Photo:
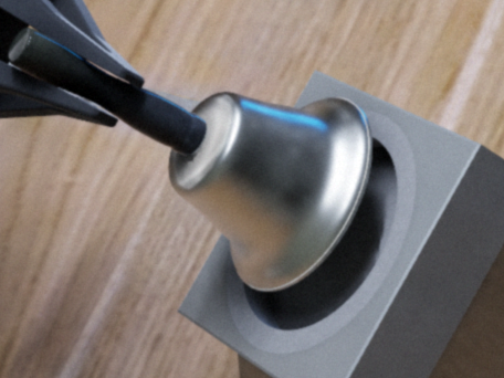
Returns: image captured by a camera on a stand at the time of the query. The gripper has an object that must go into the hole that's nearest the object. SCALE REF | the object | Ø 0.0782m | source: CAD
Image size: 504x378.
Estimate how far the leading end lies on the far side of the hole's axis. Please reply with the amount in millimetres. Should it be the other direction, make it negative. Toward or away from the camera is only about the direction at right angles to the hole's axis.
10
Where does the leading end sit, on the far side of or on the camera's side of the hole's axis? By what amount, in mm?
far side, 10 mm
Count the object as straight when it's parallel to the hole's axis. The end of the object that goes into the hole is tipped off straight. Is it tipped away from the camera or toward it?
toward
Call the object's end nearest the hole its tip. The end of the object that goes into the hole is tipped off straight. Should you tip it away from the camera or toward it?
away
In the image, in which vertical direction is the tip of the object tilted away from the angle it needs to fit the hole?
Up
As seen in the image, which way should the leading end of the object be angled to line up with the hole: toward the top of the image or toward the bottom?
bottom
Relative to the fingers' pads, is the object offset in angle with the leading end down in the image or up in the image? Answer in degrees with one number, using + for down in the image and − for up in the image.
0
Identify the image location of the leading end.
(302, 194)
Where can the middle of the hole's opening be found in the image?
(318, 229)
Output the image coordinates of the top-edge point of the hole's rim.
(371, 136)
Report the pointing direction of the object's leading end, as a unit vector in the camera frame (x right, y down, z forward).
[0.72, 0.40, 0.57]
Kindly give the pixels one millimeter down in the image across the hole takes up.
2.7
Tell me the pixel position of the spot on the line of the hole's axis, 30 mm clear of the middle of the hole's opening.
(259, 196)
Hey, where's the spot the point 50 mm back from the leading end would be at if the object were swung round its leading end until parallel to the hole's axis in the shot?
(203, 137)
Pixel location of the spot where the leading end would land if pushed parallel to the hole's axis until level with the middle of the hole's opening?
(315, 202)
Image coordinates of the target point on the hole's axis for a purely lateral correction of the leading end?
(305, 222)
